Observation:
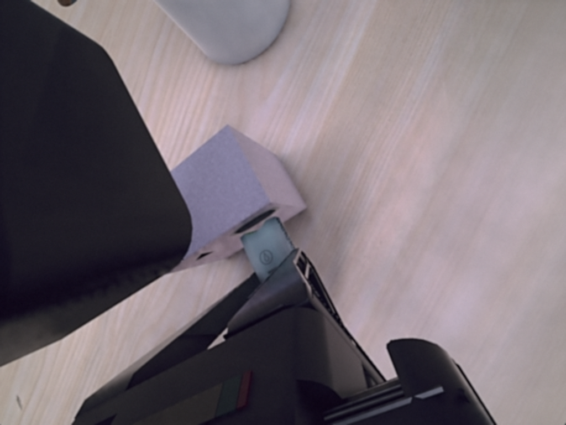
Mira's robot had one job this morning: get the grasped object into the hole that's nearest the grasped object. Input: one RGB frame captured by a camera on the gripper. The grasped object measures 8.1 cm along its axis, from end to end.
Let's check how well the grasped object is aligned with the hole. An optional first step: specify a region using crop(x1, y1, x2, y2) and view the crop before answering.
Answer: crop(210, 200, 310, 300)
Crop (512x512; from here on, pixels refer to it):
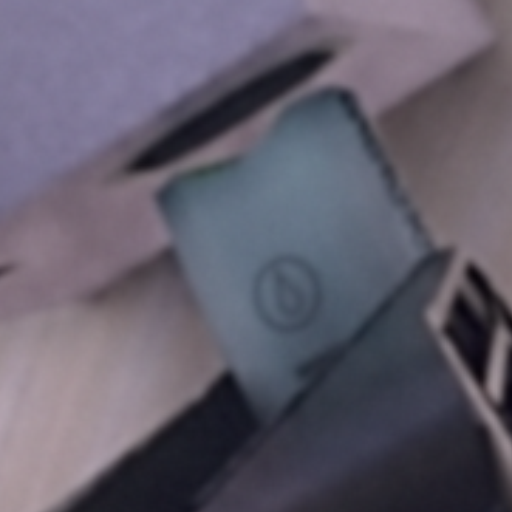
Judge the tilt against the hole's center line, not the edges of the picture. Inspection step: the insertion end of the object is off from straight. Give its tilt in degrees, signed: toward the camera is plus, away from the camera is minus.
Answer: -5°
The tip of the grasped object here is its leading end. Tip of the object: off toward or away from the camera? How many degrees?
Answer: Away, 5°
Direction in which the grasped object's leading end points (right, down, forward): [-0.44, -0.85, 0.28]
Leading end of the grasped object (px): [254, 143]
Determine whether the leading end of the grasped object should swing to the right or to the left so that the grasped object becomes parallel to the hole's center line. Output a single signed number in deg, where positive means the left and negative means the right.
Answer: 2
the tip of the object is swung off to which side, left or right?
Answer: right
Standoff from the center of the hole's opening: 3.8 mm
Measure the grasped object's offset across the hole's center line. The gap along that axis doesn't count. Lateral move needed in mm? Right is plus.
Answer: -0.8 mm
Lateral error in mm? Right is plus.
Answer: 0.8 mm
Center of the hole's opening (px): [229, 113]
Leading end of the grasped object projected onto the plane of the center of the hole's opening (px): [237, 112]
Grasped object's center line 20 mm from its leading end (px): [335, 312]
